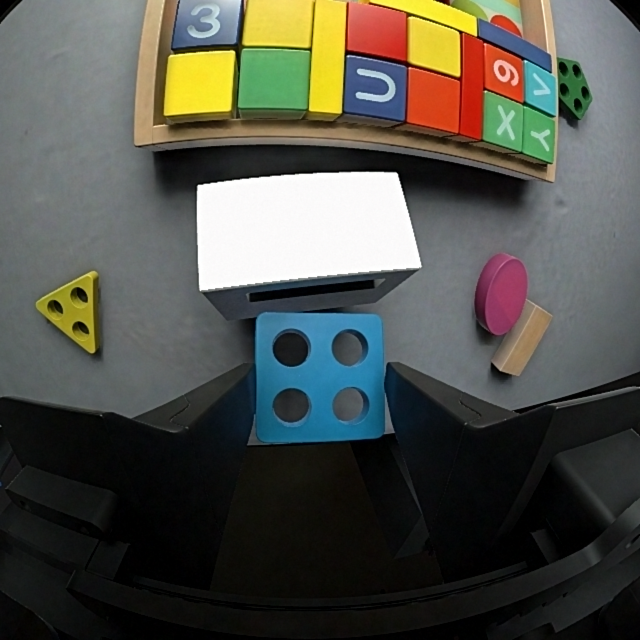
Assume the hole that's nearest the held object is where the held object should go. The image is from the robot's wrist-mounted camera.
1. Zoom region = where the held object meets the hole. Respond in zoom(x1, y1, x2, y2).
zoom(190, 220, 450, 480)
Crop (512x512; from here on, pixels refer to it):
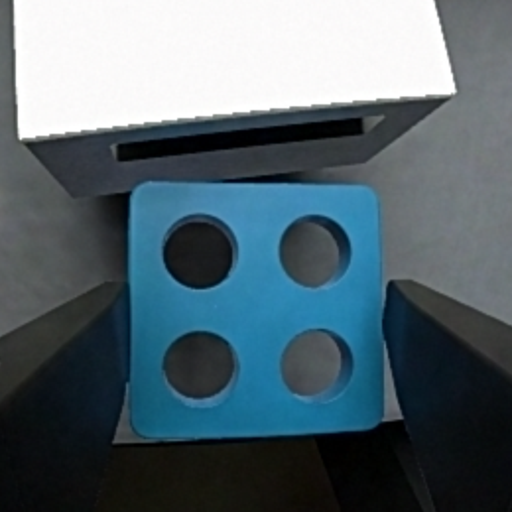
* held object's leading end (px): (254, 187)
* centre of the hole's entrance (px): (248, 138)
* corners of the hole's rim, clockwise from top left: (109, 144), (386, 115), (365, 134), (116, 162)
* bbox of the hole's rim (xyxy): [109, 115, 386, 162]
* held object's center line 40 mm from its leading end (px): (257, 410)
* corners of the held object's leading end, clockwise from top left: (133, 180), (376, 184), (362, 193), (136, 190)
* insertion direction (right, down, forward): [-0.14, -0.98, 0.15]
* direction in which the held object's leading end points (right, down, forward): [-0.01, -0.98, 0.18]
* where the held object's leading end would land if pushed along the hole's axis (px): (247, 138)

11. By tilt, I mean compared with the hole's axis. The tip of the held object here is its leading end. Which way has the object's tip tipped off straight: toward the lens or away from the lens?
Away from the lens, by 2°.

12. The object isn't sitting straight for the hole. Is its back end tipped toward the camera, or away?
Toward

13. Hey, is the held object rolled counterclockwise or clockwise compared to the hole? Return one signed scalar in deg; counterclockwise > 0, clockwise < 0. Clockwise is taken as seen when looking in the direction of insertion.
0

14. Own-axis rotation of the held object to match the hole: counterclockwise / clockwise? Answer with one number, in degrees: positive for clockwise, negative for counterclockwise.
0

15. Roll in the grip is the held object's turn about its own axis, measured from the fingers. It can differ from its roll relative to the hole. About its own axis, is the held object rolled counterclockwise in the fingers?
no

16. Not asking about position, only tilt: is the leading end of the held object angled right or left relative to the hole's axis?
right

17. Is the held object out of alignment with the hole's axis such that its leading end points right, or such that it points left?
right
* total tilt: 8 degrees
